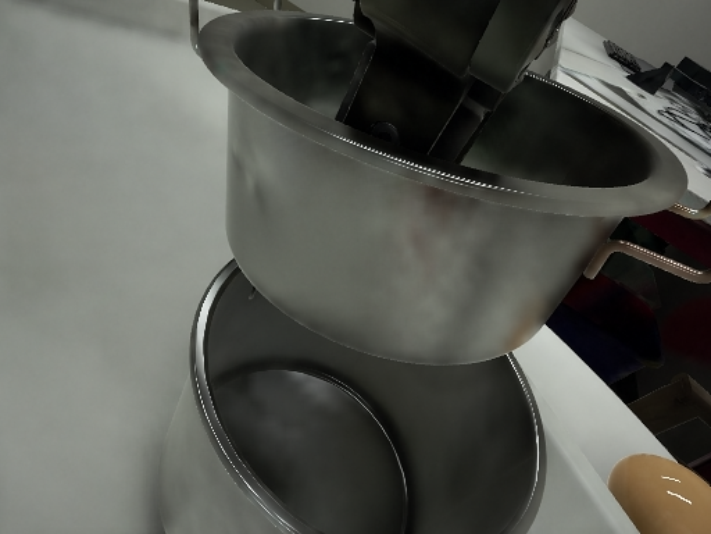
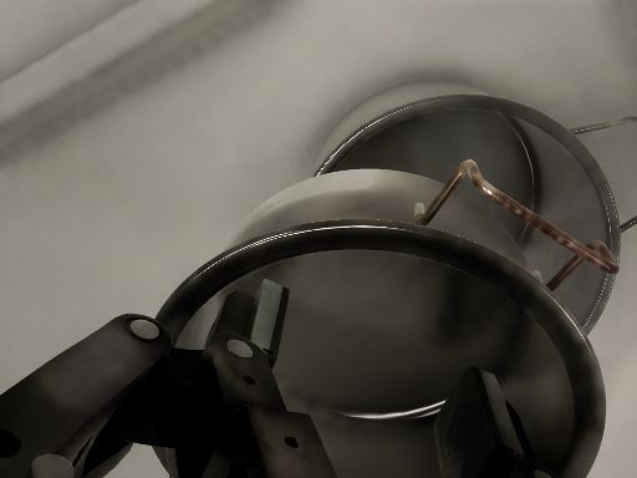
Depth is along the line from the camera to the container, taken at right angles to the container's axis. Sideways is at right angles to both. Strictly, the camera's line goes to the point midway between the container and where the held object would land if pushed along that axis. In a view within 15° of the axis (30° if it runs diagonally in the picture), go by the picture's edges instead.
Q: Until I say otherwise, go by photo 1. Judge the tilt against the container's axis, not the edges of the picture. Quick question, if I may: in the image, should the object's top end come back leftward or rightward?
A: It should come back 12.5° rightward.

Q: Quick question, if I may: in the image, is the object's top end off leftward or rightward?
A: It is off 12.5° leftward.

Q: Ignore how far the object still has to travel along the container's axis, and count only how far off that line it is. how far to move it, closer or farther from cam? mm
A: closer, 18.9 mm

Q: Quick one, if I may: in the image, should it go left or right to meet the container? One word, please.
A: right

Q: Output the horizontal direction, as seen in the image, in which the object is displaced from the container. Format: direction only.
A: left
